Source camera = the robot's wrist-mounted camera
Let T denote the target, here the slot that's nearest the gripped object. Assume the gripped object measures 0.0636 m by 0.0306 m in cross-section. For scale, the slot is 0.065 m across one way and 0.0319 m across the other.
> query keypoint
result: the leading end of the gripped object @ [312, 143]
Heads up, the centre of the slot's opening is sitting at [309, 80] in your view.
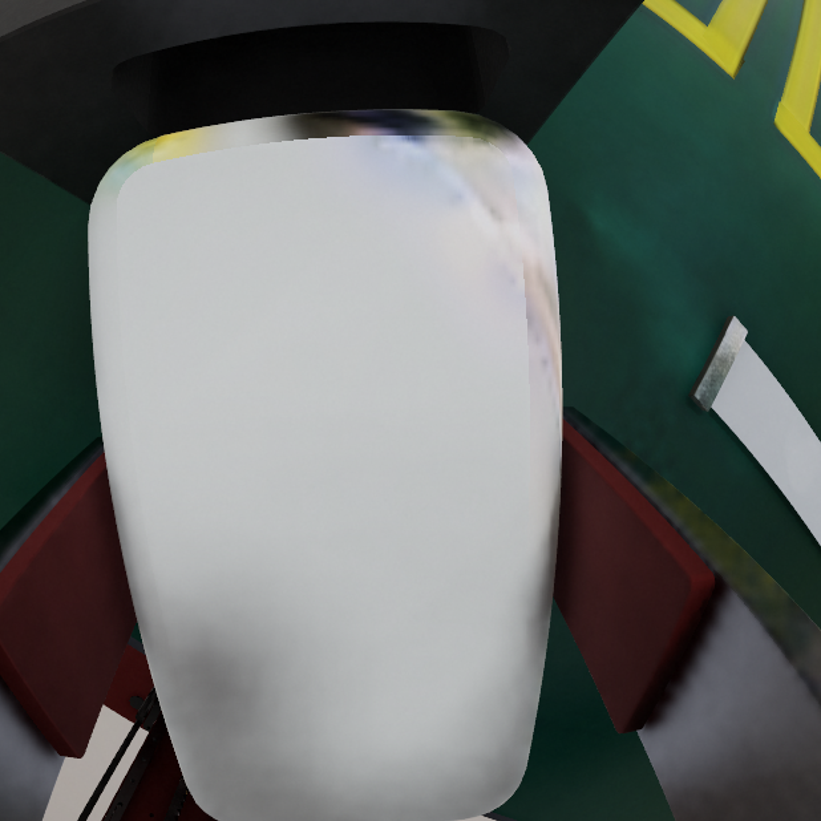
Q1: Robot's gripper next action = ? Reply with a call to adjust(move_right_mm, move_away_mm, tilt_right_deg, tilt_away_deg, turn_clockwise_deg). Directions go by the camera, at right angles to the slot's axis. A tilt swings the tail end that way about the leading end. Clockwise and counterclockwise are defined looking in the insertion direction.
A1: adjust(0.1, 5.3, 0, -1, -1)
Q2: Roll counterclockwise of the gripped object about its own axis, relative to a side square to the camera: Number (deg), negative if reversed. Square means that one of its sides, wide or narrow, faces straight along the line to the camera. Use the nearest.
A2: 1.8
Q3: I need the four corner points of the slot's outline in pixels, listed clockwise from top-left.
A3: [92, 69], [522, 31], [477, 121], [159, 146]
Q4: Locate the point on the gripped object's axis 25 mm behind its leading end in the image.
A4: [322, 293]
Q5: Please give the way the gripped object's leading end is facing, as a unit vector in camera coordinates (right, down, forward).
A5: [-0.07, -0.96, -0.27]
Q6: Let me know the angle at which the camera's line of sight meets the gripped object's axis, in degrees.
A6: 63.2
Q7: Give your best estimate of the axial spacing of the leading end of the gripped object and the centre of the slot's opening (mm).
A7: 16.5
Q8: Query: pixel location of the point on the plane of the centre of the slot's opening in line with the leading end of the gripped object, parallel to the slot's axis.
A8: [308, 63]
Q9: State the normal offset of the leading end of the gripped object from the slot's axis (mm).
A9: 5.3
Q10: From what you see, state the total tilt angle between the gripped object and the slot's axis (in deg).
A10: 1.4
